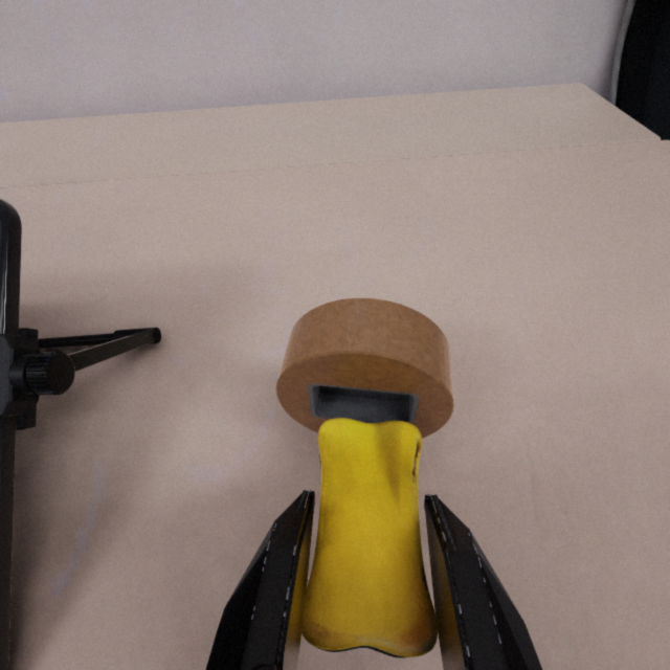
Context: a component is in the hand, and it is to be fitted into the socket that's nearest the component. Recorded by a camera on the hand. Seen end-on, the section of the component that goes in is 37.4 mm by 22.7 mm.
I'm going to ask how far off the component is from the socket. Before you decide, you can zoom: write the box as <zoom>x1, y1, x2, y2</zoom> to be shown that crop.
<zoom>210, 270, 610, 670</zoom>
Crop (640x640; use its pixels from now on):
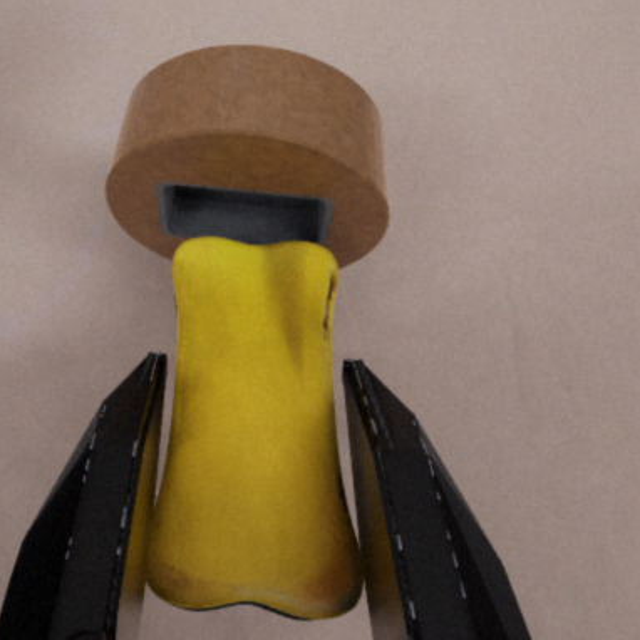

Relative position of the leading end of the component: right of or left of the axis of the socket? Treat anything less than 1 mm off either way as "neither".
Right

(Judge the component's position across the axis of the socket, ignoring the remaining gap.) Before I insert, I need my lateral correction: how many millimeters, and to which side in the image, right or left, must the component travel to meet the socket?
3 mm, left

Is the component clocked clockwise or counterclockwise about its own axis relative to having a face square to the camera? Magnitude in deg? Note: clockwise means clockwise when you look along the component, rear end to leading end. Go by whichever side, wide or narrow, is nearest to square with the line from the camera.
Clockwise, 2.3°

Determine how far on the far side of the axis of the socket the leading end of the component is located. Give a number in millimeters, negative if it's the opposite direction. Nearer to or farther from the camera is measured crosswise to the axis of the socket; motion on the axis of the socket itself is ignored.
+3

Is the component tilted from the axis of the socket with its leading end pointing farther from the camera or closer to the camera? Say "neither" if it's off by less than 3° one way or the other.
neither

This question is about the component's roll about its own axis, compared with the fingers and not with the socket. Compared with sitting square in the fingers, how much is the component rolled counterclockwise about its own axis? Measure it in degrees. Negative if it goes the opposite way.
-0.9

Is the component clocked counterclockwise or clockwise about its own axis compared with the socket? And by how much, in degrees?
Clockwise, 0.6°

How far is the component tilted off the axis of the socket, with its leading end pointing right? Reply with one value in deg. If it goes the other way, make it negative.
-4.3

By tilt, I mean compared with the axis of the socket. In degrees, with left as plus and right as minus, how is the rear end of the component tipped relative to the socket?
-4.3°

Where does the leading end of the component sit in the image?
x=252, y=255

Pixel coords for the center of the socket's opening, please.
x=242, y=218

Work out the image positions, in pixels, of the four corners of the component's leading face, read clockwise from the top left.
x=185, y=230, x=325, y=236, x=313, y=278, x=188, y=272

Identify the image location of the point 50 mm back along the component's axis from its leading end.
x=250, y=501

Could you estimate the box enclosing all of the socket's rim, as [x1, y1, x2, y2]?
[160, 184, 328, 250]

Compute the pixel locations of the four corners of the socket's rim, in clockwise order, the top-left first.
x=160, y=184, x=328, y=200, x=316, y=250, x=168, y=234

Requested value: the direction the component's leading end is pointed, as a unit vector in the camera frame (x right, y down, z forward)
[0.06, -0.77, 0.63]

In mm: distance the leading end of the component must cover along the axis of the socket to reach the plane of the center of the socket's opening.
8 mm

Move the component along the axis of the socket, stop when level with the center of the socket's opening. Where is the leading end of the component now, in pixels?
x=255, y=226

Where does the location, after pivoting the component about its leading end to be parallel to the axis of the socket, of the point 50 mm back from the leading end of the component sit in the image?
x=231, y=499
